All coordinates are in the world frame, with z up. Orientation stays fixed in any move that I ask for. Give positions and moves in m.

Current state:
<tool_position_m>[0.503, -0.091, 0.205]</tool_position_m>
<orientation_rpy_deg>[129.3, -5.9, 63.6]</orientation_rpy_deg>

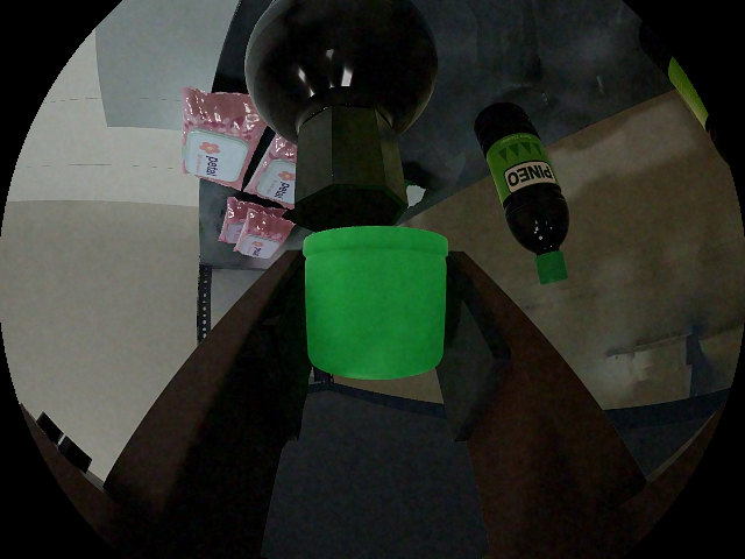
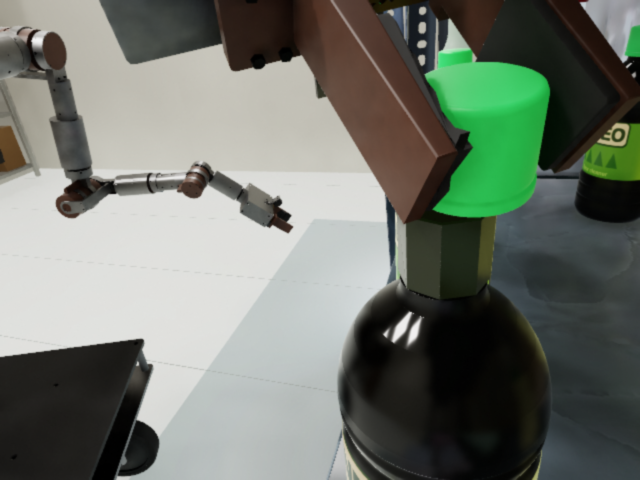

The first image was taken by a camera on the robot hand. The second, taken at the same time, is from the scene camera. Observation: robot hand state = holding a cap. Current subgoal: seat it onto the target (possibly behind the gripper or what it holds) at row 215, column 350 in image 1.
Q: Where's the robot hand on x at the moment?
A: 0.503 m
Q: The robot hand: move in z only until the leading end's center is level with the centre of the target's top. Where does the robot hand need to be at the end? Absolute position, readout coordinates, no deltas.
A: [0.503, -0.091, 0.199]
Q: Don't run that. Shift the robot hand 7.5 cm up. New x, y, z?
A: [0.503, -0.091, 0.280]
